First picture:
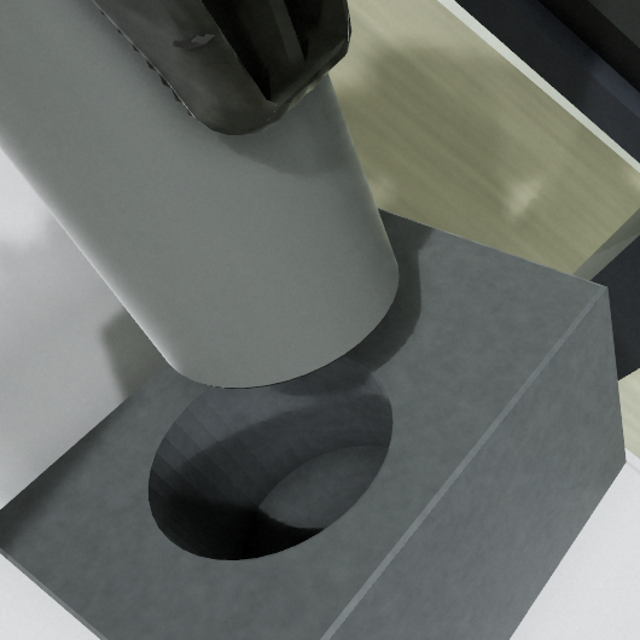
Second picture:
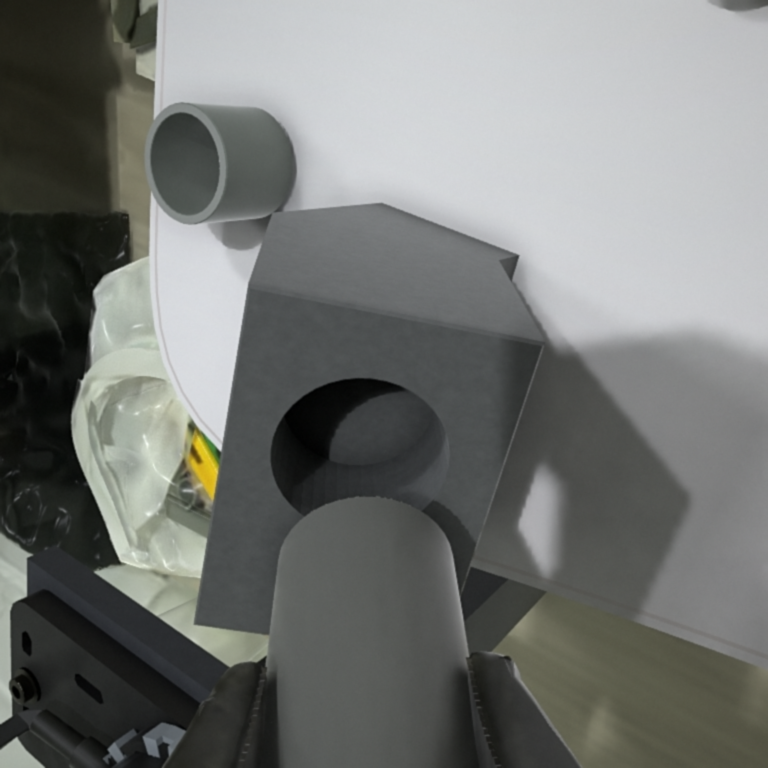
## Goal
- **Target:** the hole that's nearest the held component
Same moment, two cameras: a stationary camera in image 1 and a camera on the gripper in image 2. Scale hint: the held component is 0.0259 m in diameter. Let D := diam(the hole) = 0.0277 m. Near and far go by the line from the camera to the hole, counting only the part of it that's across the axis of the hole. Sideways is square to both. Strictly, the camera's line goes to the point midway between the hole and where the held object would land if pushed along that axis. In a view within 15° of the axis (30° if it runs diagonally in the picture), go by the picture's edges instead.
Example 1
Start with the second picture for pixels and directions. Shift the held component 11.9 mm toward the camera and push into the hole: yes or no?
No. Tilt the held component's tail end 3° toward the camera, pivoting on its leading end. Then make that move, and slide it straight in.
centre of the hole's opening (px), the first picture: (271, 445)
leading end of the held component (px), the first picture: (282, 300)
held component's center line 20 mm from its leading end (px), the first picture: (188, 129)
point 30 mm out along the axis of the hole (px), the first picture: (99, 234)
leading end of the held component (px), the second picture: (365, 565)
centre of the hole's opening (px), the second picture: (360, 458)
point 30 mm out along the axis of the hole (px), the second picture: (363, 585)
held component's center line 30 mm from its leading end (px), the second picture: (369, 737)
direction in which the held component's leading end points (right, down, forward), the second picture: [-0.03, -0.47, 0.88]
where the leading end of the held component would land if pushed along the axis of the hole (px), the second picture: (364, 522)
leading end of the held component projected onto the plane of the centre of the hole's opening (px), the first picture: (322, 365)
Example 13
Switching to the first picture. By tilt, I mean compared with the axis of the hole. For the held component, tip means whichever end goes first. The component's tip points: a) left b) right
a
